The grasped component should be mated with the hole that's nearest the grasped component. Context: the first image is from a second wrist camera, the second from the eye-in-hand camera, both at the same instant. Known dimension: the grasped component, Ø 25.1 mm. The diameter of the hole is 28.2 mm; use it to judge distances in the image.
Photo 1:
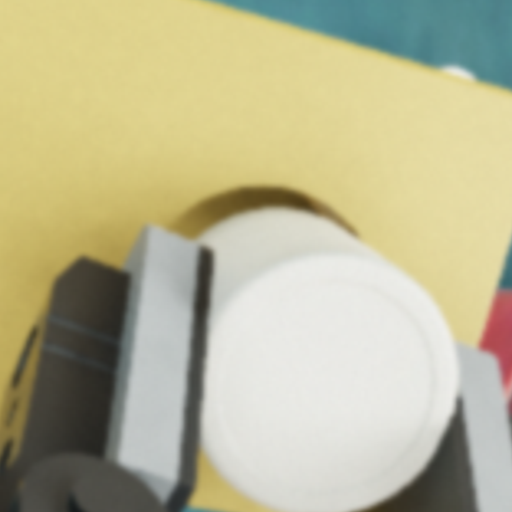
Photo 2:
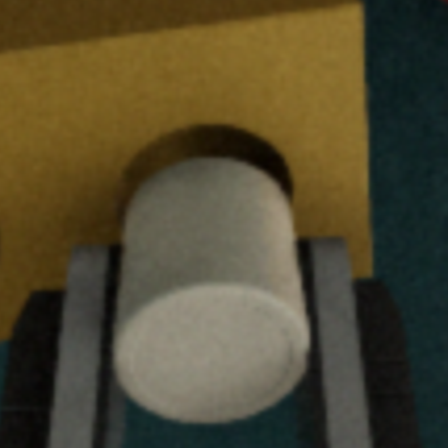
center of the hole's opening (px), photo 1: [257, 315]
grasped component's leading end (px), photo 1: [272, 326]
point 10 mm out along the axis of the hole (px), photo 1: [282, 335]
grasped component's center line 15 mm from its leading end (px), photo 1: [302, 360]
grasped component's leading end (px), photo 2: [208, 223]
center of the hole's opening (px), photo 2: [205, 198]
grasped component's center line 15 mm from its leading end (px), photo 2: [210, 295]
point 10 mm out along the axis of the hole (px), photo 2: [210, 240]
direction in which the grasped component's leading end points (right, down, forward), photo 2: [-0.10, -0.46, 0.88]
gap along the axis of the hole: 6.2 mm
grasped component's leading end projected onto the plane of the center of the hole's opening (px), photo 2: [205, 198]
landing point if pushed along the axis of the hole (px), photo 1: [257, 313]
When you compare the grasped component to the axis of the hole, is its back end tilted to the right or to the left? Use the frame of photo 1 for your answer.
left
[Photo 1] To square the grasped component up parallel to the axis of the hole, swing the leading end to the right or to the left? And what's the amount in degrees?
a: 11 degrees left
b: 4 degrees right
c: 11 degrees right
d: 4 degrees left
d
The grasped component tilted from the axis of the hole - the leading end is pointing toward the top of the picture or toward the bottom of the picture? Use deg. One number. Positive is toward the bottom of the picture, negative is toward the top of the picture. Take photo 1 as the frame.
0
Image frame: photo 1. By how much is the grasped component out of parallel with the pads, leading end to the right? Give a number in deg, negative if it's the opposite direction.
-1
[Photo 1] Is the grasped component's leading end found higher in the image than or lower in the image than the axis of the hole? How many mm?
0.1 mm higher
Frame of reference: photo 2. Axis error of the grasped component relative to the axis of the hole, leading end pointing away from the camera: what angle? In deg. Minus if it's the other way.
-1
